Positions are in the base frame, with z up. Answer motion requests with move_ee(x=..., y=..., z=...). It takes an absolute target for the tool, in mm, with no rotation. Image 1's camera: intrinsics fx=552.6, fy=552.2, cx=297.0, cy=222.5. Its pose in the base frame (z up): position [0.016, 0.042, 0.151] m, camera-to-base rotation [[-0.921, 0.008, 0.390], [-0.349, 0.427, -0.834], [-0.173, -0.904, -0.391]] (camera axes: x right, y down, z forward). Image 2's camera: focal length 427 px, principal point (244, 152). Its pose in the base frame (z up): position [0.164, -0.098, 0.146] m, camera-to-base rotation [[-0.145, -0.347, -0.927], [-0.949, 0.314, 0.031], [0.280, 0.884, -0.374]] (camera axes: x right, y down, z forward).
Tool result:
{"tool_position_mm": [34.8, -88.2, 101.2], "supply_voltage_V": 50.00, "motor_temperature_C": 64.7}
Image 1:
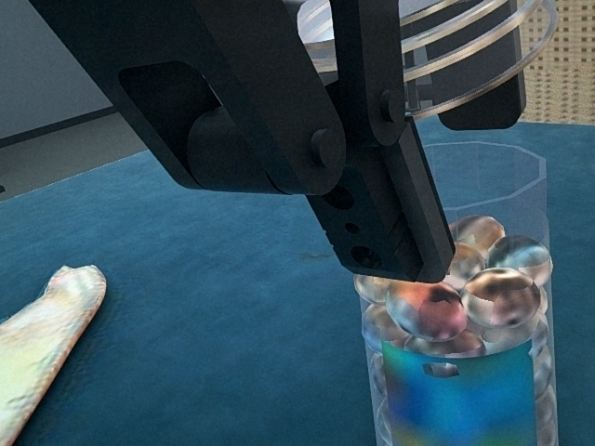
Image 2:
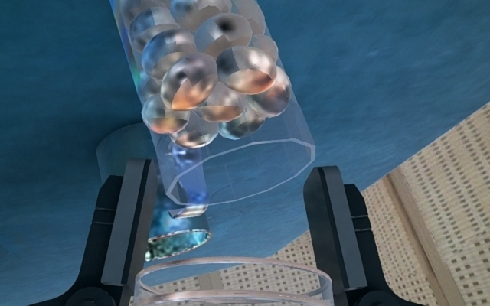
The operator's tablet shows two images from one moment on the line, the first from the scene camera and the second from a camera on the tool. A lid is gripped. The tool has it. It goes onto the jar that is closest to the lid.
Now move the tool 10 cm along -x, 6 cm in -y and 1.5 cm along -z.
move_ee(x=-65.2, y=-148.2, z=86.2)
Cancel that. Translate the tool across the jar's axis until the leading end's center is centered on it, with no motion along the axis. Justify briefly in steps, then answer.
Now at [34.8, -88.2, 101.2]
Move by [-1.6, -11.4, 0.0]
x: 34.8 - 1.6 = 33.2
y: -88.2 - 11.4 = -99.6
z: 101.2 + 0.0 = 101.2
Answer: move_ee(x=33.2, y=-99.6, z=101.2)
